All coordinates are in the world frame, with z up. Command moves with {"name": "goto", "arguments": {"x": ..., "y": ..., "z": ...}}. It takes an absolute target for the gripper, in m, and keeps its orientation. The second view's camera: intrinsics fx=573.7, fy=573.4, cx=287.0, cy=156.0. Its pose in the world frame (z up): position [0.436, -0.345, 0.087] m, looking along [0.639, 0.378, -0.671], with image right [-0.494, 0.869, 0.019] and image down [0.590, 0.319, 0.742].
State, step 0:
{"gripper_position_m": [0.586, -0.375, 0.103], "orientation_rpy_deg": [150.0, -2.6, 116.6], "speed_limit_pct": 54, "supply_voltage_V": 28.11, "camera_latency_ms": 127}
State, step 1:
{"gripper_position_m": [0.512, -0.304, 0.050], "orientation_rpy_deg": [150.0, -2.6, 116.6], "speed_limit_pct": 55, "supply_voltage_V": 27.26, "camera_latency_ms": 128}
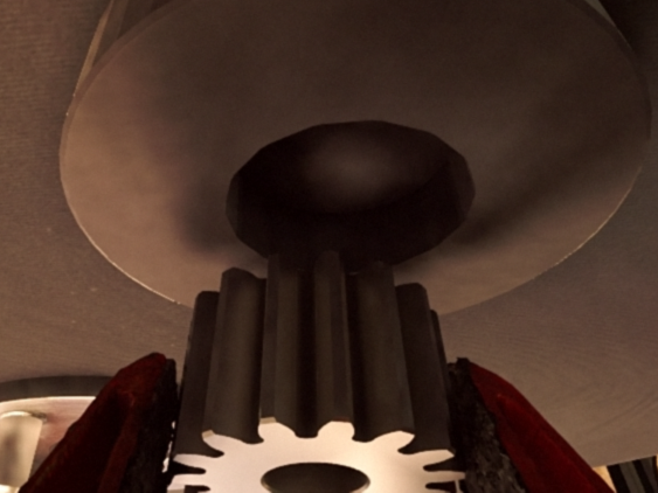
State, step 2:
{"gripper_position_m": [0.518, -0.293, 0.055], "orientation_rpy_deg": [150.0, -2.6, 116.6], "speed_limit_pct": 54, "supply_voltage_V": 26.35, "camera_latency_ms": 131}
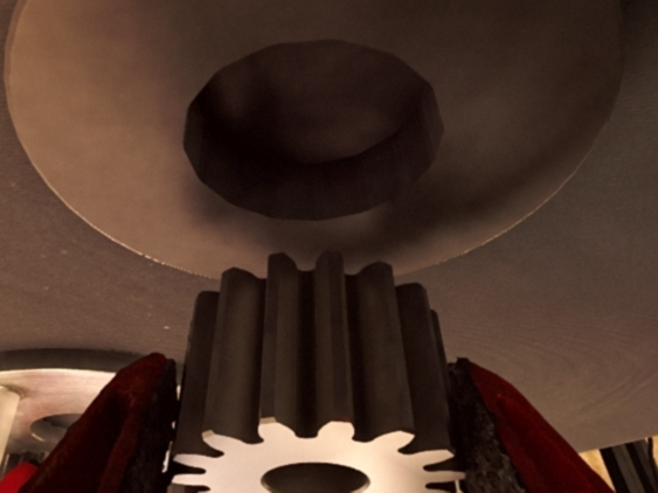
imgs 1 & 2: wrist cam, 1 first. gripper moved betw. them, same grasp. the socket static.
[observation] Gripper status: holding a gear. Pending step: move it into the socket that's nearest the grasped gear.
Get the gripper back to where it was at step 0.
{"name": "goto", "arguments": {"x": 0.586, "y": -0.375, "z": 0.103}}
